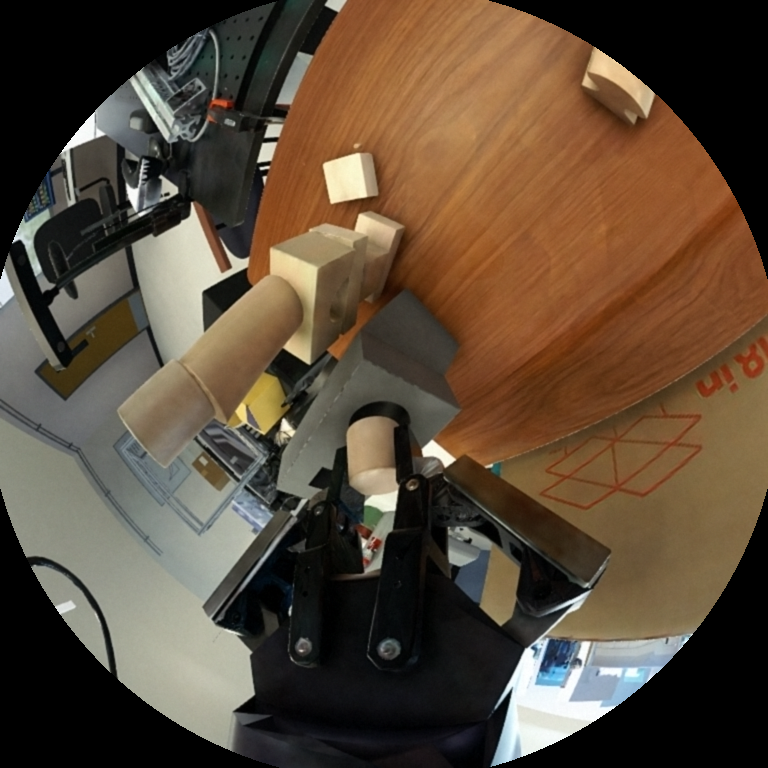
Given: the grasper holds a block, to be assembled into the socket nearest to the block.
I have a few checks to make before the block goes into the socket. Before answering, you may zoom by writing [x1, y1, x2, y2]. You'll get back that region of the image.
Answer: [310, 380, 440, 510]
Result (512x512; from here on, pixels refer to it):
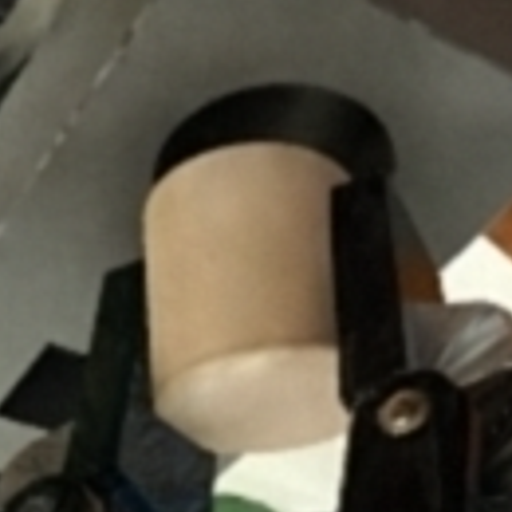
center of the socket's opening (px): (275,179)
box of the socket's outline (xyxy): [152, 83, 395, 262]
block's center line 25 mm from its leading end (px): (272,371)
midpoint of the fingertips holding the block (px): (272,272)
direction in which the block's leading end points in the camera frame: [-0.13, -0.68, 0.72]
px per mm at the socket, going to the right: 7.4
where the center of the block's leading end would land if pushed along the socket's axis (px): (248,195)
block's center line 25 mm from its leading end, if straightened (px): (268,356)
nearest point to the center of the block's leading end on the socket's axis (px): (277,193)
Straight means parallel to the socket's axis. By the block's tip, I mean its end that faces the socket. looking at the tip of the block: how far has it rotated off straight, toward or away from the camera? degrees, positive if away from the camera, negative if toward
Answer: -8°
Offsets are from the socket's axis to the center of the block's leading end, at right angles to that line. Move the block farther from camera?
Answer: No
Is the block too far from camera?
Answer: Yes
